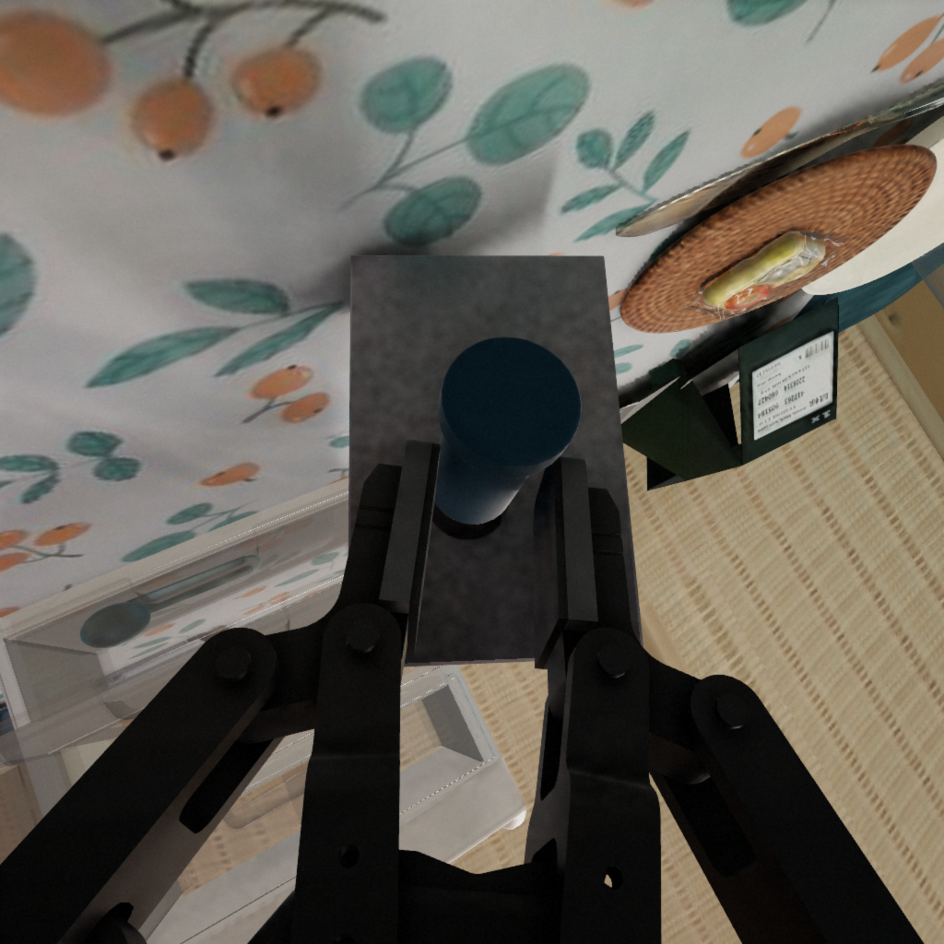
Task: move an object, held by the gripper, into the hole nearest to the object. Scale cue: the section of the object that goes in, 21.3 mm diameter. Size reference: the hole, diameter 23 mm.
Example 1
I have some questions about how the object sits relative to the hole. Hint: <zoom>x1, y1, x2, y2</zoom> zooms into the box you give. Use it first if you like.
<zoom>340, 390, 560, 610</zoom>
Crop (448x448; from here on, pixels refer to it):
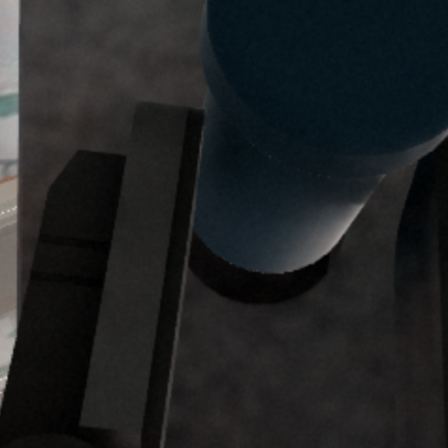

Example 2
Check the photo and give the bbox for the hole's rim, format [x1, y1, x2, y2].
[173, 137, 344, 304]

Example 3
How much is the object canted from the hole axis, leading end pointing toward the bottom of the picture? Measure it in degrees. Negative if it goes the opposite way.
+6.2

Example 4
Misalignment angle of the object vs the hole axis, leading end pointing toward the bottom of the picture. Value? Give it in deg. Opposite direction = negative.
+6.2

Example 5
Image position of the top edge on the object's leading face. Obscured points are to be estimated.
(265, 111)

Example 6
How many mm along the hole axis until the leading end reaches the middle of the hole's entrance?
Can't tell exactly from nearly end-on: roughly 8 to 27 mm. A look from the side would help.

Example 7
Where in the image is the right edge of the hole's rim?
(345, 220)

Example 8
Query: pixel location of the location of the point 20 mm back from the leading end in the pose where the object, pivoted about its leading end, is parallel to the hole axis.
(278, 147)

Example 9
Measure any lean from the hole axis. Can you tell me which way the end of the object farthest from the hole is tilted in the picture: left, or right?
Right

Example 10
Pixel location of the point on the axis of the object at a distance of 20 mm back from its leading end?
(297, 129)

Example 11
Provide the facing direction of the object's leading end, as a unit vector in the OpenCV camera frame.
[-0.17, 0.35, 0.92]

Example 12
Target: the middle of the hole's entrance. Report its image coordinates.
(259, 219)

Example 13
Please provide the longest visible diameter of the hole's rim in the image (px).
172 px

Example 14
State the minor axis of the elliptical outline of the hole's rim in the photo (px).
166 px

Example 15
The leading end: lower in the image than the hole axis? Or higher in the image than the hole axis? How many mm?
Higher, 0.3 mm

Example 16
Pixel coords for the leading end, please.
(267, 190)

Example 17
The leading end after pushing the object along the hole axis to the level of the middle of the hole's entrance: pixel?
(260, 217)

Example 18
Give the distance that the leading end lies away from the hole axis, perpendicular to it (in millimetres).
0.3 mm
